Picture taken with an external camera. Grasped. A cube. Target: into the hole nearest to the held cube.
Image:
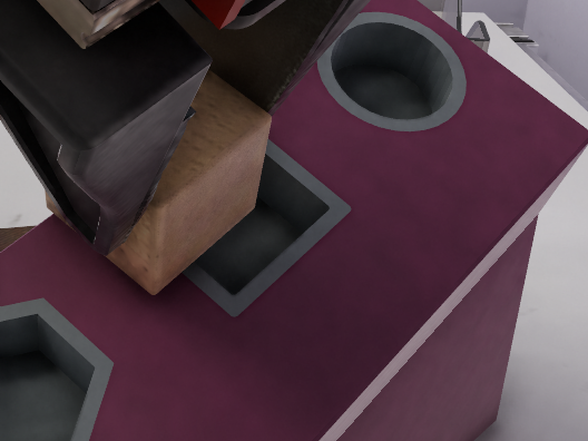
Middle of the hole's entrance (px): (230, 204)
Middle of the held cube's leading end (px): (153, 208)
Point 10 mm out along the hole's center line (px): (236, 177)
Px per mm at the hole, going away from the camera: 3.9
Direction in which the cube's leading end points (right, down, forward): [-0.19, 0.57, 0.80]
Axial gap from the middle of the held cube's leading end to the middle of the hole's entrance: 1.6 mm
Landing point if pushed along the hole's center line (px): (152, 212)

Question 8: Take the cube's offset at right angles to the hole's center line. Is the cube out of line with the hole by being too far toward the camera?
Yes

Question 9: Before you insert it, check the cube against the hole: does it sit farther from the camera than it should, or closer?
Closer

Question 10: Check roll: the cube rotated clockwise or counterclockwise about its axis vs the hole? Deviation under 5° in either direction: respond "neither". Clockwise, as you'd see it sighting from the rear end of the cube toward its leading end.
neither

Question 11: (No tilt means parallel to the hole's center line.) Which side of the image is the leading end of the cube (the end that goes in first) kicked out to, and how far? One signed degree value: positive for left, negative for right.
-2.7°

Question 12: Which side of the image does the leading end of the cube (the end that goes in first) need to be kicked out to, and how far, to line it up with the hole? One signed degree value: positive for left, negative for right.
2.7°

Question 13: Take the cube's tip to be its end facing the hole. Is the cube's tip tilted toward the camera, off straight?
Yes.

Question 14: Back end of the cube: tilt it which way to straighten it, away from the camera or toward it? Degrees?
Toward the camera, 1.8°
